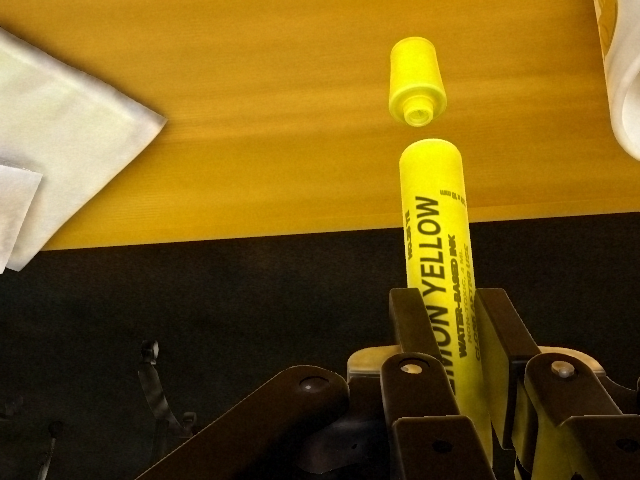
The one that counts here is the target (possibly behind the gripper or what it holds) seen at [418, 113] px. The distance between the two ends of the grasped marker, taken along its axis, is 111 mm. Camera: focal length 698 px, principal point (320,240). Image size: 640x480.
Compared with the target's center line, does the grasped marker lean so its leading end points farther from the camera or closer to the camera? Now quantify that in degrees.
0°
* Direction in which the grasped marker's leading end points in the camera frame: [0.02, -0.83, 0.56]
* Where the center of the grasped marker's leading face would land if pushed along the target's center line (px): (424,106)
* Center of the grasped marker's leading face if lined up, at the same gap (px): (423,164)
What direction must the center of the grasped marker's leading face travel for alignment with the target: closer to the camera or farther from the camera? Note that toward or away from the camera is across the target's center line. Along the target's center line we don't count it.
Farther
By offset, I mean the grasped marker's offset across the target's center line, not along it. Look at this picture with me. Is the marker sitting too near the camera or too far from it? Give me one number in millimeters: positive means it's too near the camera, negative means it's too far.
+2.6 mm
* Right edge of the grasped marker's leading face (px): (460,154)
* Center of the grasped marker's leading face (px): (429,157)
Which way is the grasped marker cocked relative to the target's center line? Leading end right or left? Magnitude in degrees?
Right, 1°
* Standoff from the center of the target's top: 21.1 mm
